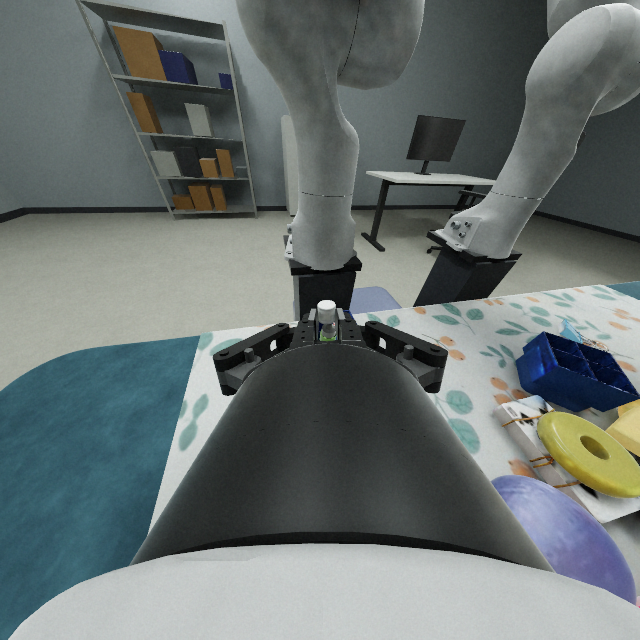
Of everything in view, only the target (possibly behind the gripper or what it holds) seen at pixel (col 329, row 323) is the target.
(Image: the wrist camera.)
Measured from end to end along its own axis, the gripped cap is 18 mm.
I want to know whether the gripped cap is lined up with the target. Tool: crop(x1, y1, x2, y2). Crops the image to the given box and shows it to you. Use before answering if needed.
crop(270, 270, 370, 370)
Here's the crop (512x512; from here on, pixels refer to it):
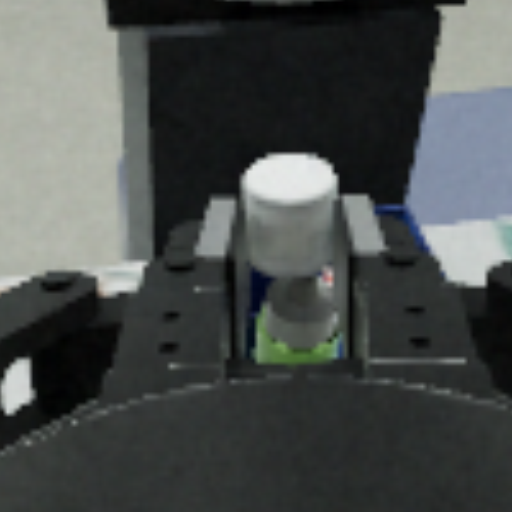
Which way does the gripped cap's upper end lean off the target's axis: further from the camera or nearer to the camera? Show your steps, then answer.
Bottom at [290, 253]
10 mm back along its center line: [290, 211]
If it were straight, that would be at [294, 216]
The difference has a component of 4.4 px further from the camera
At about 3.32 px/mm, that's 4.4 / 3.32 = 1.3 mm
Its upper end leans asin(1.3 / 10) = 7° that way, so its bottom points nearer to the camera
Final answer: further
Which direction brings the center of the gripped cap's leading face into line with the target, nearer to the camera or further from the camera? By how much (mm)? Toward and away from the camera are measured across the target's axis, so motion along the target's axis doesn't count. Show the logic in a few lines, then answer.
Bottom at [290, 253], target at [304, 276]
Gap along the axis ≈ 4.3 mm
Pushed straight on, it lands at [289, 269]
Its miss has a component of 5.3 px further from the camera
Scale that way ≈ 3.39 px/mm
Offset = 5.3 / 3.39 = 1.6 mm
Final answer: 1.6 mm nearer
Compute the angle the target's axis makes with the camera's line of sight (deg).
46
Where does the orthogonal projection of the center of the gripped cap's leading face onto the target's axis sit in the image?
[306, 260]
